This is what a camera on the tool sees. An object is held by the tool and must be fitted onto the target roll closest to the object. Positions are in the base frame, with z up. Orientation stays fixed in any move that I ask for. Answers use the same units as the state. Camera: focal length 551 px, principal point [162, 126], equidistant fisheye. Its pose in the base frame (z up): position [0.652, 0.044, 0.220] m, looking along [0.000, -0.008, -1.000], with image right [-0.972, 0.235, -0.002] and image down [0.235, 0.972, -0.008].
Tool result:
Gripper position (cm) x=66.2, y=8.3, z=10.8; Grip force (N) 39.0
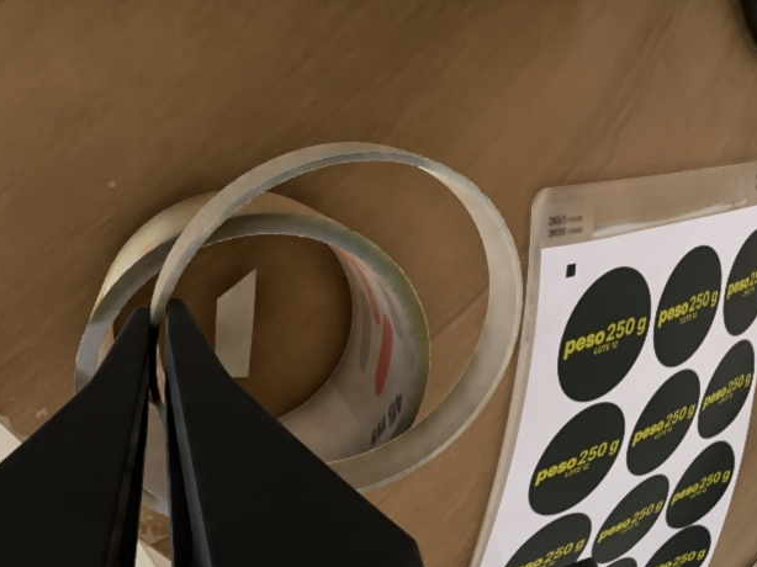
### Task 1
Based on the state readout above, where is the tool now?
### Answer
x=66.2, y=8.3, z=10.8
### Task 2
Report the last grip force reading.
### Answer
39.0 N
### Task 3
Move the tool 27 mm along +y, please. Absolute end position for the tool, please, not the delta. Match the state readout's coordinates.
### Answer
x=66.2, y=11.0, z=10.8
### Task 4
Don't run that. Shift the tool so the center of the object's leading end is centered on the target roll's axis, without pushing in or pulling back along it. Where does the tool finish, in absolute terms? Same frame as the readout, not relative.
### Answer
x=68.2, y=9.7, z=10.8
